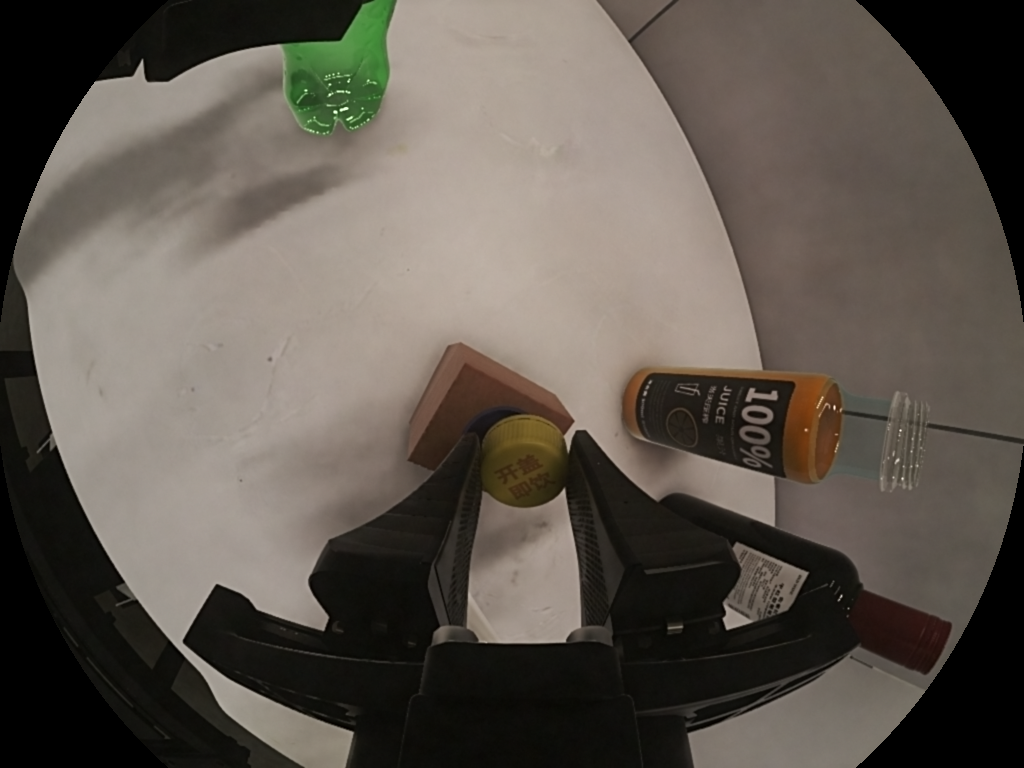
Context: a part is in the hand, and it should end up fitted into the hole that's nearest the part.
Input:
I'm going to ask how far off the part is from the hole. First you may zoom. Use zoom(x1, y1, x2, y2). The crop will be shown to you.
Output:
zoom(420, 340, 600, 520)
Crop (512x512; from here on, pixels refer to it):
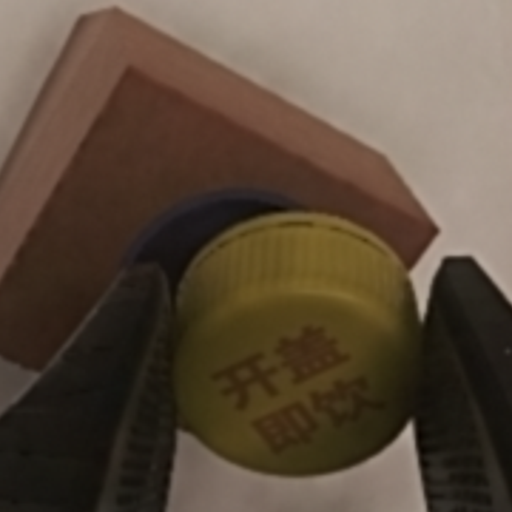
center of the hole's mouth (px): (230, 292)
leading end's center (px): (296, 315)
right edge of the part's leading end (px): (413, 286)
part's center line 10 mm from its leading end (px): (297, 363)
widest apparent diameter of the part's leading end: 240 px
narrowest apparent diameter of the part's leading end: 195 px
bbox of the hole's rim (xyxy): [125, 199, 332, 376]
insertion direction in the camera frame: [-0.20, -0.38, 0.90]
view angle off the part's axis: 35°
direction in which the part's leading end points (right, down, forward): [0.02, -0.41, 0.91]
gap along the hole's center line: 21.8 mm
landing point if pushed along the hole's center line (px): (263, 234)
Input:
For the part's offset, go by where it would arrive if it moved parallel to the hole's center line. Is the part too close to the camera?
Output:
Yes.
